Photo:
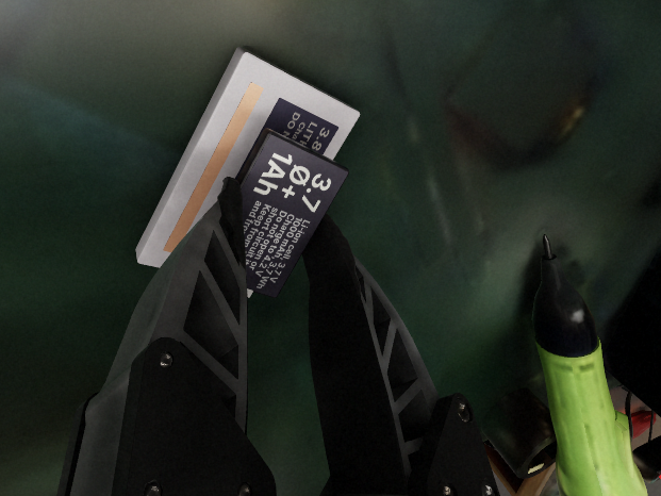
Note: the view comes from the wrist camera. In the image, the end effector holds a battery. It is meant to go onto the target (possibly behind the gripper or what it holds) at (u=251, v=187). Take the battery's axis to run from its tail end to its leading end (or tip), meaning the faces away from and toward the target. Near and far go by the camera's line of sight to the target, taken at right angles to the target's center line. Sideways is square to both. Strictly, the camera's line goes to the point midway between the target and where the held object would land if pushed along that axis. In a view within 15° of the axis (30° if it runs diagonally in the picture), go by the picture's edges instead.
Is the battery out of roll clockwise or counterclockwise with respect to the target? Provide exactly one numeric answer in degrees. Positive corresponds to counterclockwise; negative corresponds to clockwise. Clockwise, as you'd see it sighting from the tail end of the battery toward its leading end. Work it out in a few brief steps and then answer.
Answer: Across its leading end, its midline runs from (232, 280) to (306, 146)
Matched to the target, that would run from (234, 280) to (305, 146)
So it's rolled about 1° clockwise
Answer: -1

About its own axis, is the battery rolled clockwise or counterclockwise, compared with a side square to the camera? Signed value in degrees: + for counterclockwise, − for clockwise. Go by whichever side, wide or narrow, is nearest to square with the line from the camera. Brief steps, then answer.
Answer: Across its leading end, its midline runs from (232, 280) to (306, 146)
Square to the camera, that would run from (202, 260) to (333, 172)
So it's rolled about 31° counterclockwise
Answer: +31

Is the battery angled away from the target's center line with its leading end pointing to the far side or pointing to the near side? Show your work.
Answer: If it were straight, the battery would be seen about 38° from end-on
It's seen about 31° from end-on
Its tail end leans 38 - 31 = 7° to the near side, so its leading end points to the far side
Answer: far side

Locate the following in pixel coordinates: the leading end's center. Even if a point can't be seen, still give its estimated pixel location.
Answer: (268, 215)

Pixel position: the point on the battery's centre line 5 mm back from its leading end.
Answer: (273, 222)

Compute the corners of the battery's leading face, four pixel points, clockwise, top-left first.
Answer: (264, 125), (345, 165), (272, 291), (189, 267)

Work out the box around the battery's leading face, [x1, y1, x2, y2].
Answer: [189, 125, 345, 291]

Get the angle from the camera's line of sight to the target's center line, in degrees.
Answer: 34

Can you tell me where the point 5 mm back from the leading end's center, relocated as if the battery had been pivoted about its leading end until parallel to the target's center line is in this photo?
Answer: (273, 223)

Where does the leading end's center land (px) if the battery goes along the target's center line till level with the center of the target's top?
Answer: (251, 188)
